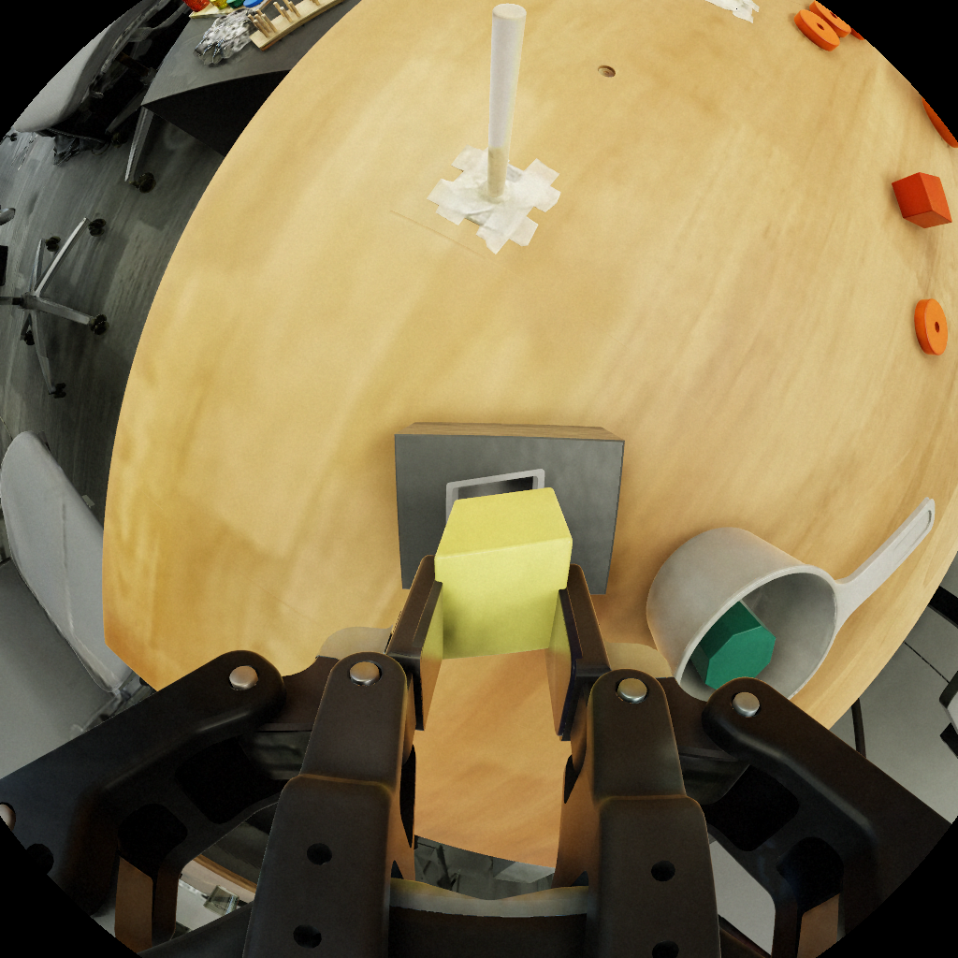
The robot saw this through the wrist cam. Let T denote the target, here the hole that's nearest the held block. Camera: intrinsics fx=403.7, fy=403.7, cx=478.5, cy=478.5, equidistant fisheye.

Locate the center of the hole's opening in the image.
(493, 522)

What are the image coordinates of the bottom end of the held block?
(502, 538)

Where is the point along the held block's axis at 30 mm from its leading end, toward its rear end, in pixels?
(501, 596)

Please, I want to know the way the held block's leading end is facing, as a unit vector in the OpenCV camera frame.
[0.06, -0.30, 0.95]

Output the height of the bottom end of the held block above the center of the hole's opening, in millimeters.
25.5 mm

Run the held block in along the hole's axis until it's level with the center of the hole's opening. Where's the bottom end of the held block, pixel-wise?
(502, 509)

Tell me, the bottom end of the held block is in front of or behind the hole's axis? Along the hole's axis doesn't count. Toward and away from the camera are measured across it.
in front

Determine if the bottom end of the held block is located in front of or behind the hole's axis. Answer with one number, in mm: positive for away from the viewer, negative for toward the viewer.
-5.2

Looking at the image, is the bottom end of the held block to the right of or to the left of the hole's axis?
right

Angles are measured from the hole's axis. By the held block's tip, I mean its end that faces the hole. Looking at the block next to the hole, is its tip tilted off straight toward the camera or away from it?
Its tip is tilted off toward the camera.

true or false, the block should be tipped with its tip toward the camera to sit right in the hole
false
